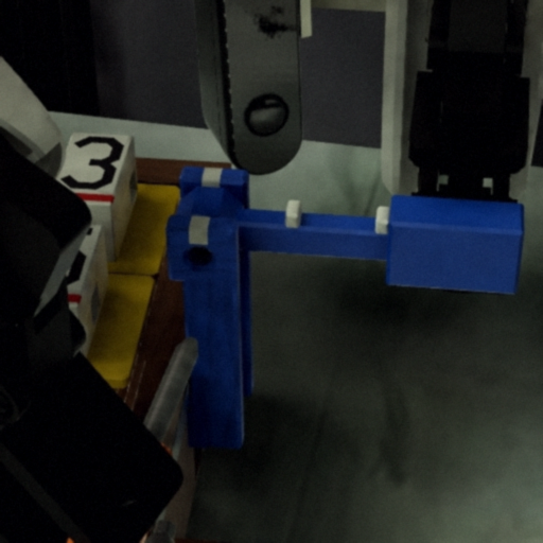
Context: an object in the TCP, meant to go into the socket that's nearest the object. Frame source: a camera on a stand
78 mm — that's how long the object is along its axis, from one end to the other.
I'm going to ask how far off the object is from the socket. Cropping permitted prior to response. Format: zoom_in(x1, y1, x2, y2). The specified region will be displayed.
zoom_in(70, 220, 330, 480)
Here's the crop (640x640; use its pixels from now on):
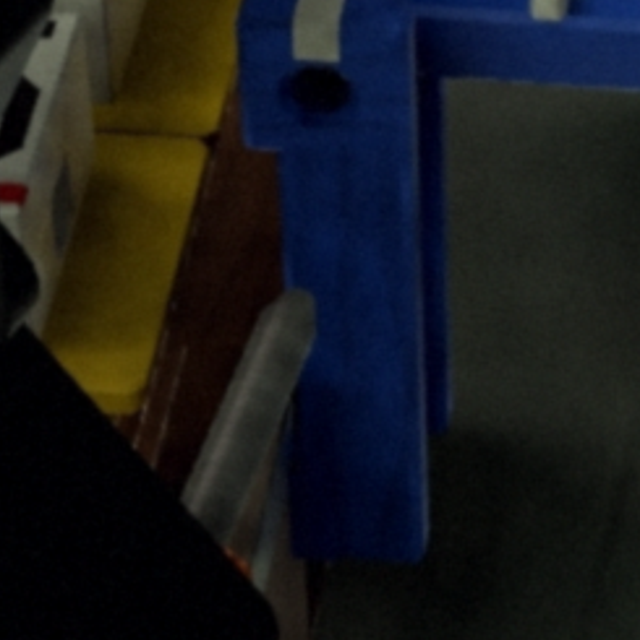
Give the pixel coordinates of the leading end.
(300, 295)
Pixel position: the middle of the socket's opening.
(318, 96)
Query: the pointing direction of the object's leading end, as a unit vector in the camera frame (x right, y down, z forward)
[0.29, -0.72, 0.63]
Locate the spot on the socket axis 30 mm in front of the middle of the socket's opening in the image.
(273, 273)
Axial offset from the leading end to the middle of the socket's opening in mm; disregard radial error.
34.7 mm
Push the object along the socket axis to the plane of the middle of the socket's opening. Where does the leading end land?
(351, 88)
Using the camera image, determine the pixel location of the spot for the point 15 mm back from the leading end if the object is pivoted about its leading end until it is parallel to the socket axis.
(276, 393)
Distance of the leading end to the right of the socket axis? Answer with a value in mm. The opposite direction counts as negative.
3.3
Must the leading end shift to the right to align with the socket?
no
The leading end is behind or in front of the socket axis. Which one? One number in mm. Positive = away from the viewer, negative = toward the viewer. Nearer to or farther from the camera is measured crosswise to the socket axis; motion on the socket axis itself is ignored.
-2.1
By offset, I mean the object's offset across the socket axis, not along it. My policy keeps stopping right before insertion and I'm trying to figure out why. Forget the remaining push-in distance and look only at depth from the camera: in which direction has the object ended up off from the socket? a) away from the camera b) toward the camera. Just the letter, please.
b
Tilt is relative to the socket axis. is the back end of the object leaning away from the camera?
yes
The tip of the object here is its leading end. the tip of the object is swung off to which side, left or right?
right
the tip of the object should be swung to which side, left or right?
left
